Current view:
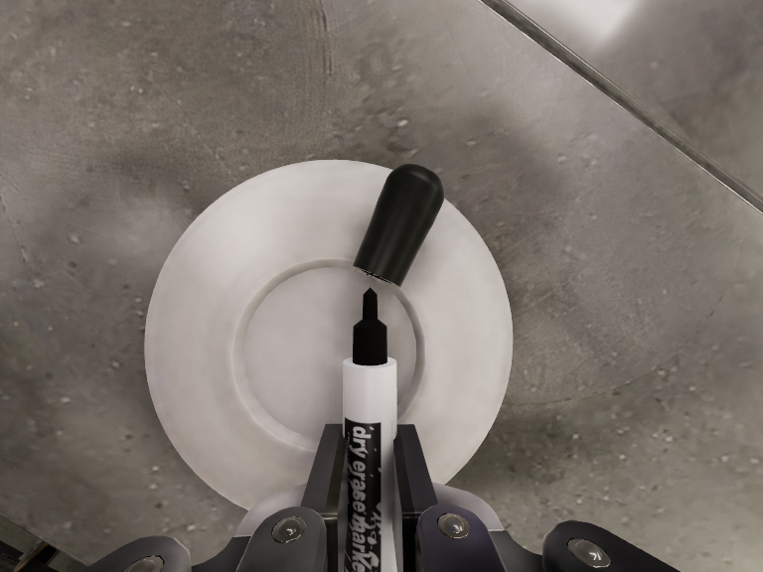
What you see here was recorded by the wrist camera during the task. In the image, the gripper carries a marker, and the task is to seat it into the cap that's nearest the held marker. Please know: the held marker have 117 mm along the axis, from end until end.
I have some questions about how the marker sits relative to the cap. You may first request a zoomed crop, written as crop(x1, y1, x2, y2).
crop(260, 200, 430, 370)
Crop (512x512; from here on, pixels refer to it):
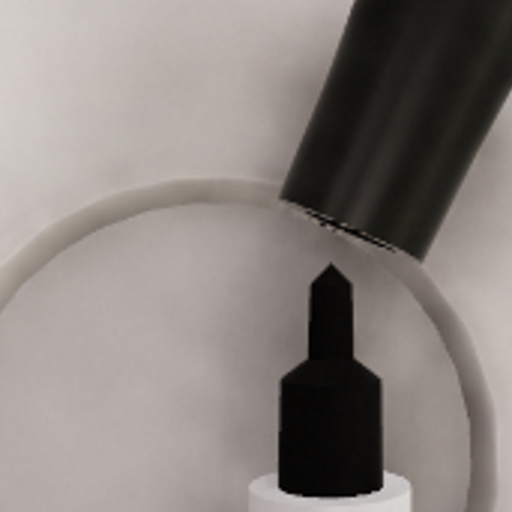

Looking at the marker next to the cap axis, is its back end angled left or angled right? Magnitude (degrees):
right, 24°

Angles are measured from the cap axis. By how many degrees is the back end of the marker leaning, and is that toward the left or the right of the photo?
24°, toward the right.

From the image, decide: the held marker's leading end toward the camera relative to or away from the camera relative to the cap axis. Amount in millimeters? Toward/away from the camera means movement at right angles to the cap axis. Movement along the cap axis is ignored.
Unclear from this view: probably between 26.0 mm toward and 0.0 mm. A closer look or another angle would help.

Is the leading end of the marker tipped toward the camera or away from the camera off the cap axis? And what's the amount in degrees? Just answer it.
toward, 1°
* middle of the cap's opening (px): [350, 231]
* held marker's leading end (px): [331, 262]
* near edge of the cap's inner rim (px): [351, 228]
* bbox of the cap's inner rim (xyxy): [302, 209, 397, 252]
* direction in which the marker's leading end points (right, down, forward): [0.00, -1.00, 0.00]
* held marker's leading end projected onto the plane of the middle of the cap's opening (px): [347, 225]
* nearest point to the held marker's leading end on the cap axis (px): [334, 264]
